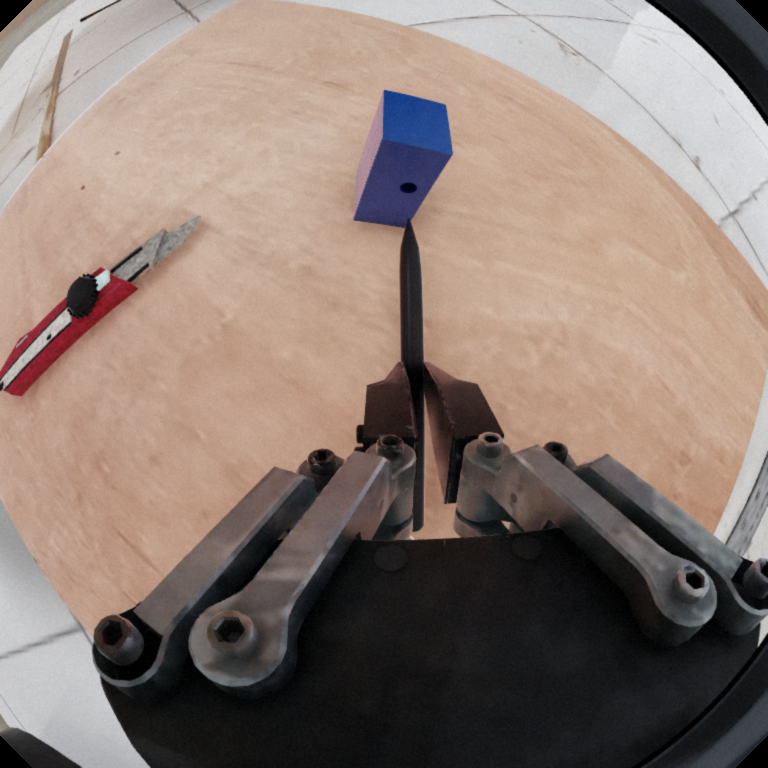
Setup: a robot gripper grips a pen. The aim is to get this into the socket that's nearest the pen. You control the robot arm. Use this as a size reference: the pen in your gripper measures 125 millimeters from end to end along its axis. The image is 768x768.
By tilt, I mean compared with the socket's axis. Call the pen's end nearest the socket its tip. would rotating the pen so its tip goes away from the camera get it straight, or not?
yes

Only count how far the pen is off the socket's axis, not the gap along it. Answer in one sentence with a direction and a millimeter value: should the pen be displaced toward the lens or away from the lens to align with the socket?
It should be displaced 1.8 mm toward the lens.

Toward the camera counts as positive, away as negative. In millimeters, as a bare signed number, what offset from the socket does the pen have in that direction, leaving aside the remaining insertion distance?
-1.8

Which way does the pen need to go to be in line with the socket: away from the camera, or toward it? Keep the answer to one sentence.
It needs to go toward the camera.
